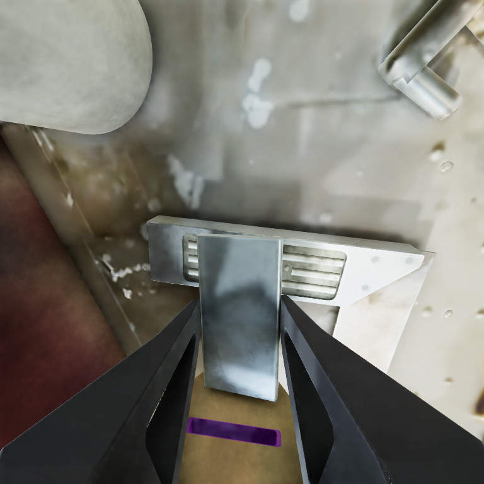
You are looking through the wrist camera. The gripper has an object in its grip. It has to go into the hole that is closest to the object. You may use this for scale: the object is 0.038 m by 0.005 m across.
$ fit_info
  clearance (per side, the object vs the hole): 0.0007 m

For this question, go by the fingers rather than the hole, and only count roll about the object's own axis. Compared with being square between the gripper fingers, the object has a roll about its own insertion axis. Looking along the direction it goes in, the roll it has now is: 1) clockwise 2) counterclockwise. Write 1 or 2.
1
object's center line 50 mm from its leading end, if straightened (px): (245, 305)
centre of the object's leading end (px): (240, 389)
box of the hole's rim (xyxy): [188, 417, 277, 446]
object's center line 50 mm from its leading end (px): (239, 299)

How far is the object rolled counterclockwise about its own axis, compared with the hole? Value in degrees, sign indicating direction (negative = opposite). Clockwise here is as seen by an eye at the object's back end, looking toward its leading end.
-8

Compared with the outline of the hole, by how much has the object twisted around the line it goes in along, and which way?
Clockwise, 8°.
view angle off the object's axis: 45 degrees

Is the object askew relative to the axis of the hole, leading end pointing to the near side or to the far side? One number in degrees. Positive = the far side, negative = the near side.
-5
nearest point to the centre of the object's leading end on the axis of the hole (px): (233, 423)
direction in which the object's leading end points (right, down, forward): [0.01, 0.97, 0.23]

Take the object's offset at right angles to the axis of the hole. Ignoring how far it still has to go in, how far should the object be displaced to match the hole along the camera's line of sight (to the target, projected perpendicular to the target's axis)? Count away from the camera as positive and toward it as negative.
-16.8 mm

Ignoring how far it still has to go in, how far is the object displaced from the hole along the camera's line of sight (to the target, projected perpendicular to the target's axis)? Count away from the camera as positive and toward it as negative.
+16.8 mm
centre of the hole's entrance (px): (232, 431)
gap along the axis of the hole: 5.0 mm
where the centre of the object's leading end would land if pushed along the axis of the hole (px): (239, 397)

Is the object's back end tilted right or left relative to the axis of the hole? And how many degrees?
left, 4 degrees

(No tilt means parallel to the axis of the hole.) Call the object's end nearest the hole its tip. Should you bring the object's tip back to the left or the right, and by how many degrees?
The left, 4°
